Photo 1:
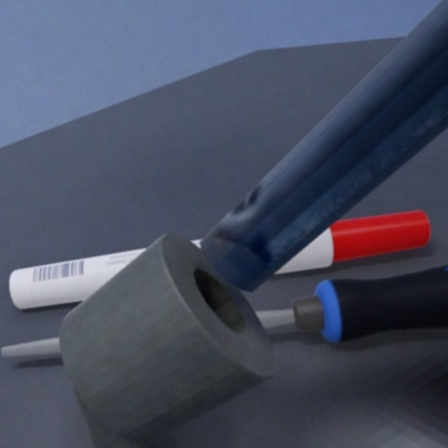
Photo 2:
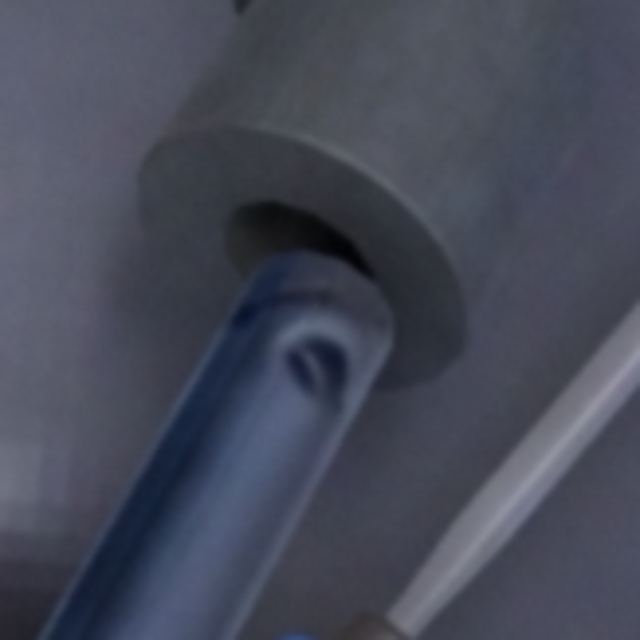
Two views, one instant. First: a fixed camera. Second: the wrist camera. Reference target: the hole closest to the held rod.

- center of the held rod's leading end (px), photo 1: (227, 264)
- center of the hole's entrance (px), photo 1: (220, 300)
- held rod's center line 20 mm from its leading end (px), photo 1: (313, 185)
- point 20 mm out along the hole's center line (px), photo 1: (314, 236)
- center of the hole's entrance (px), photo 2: (298, 263)
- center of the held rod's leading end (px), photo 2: (321, 310)
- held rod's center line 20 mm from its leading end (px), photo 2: (236, 462)
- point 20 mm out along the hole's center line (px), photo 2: (199, 422)
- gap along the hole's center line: 5.0 mm
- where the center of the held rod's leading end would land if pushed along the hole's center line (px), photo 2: (345, 270)
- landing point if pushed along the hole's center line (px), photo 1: (206, 280)

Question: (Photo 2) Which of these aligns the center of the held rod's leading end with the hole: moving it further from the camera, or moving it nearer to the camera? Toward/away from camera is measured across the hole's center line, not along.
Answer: further

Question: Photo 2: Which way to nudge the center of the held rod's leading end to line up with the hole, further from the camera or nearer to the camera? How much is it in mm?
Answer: further, 3.0 mm

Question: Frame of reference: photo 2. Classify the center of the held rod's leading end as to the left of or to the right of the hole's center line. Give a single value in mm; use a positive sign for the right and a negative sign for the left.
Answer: +4.0

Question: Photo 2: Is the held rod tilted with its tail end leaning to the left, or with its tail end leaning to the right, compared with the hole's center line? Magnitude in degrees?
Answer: right, 2°

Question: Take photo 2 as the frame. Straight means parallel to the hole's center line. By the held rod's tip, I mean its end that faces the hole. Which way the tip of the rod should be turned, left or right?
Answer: It should be turned to the right.

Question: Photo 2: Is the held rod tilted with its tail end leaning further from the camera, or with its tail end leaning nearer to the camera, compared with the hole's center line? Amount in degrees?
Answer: nearer, 7°
